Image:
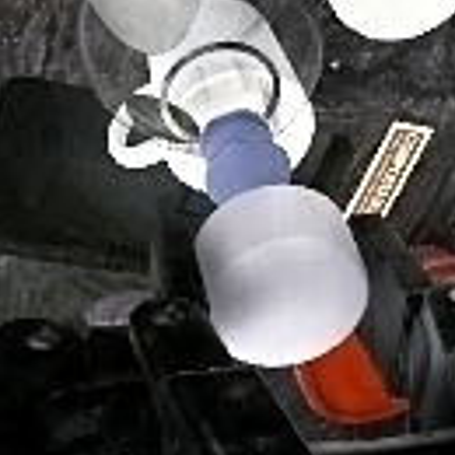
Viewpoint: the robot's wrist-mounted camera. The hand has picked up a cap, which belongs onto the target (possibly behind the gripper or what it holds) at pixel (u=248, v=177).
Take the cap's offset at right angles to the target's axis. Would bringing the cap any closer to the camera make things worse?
Yes
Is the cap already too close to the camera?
Yes
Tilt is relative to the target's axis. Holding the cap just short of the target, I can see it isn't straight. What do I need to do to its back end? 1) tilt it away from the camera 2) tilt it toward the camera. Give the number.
1
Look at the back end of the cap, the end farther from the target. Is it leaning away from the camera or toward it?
Toward it
